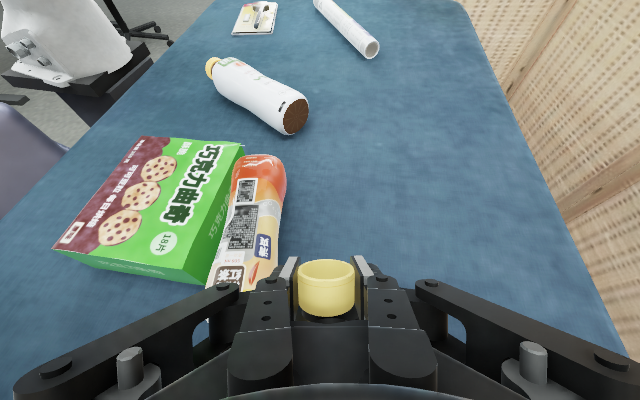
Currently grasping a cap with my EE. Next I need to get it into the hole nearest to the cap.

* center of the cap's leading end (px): [326, 302]
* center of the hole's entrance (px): [330, 310]
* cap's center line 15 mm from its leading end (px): [325, 275]
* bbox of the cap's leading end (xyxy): [298, 289, 354, 318]
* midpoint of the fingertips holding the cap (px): [325, 276]
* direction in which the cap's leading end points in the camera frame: [0.02, 0.99, 0.10]
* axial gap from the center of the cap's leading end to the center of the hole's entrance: 4.1 mm
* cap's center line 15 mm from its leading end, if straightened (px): [325, 274]
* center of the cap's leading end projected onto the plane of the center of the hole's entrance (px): [326, 309]

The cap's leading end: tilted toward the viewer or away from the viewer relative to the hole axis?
away

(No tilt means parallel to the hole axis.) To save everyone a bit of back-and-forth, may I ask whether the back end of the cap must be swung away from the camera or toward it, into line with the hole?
Away
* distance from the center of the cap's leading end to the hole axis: 2.8 mm
